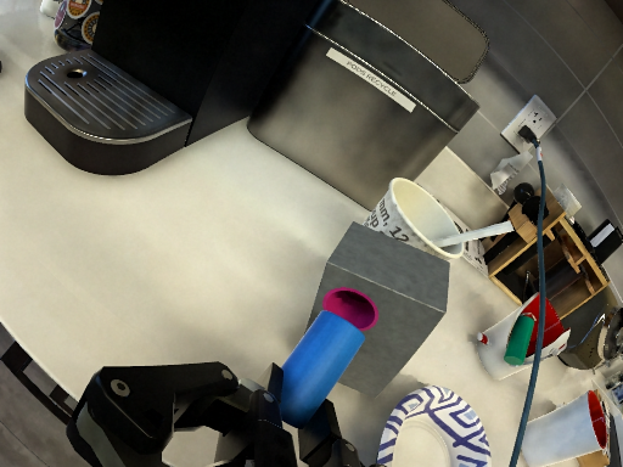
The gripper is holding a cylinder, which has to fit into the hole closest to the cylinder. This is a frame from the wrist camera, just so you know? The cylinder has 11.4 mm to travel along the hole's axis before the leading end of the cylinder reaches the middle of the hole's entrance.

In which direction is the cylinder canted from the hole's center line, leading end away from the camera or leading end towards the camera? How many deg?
Towards, 29°
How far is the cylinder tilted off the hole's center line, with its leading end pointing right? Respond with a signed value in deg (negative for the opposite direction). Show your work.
Leading end at (343, 324)
50 mm back along its center line: (291, 398)
If it were straight, that would be at (307, 397)
The difference has a component of 14.1 px left
At about 2.02 px/mm, that's 14.1 / 2.02 = 7.0 mm
Its tail end leans asin(7.0 / 50) = 8° that way, so its leading end points right
Answer: 8
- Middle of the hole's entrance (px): (349, 310)
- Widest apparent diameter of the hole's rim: 51 px
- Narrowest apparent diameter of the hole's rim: 35 px
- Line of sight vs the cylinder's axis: 79°
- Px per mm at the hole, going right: 1.7
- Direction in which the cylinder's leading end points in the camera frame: [0.56, -0.74, 0.37]
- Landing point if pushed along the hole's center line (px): (349, 311)
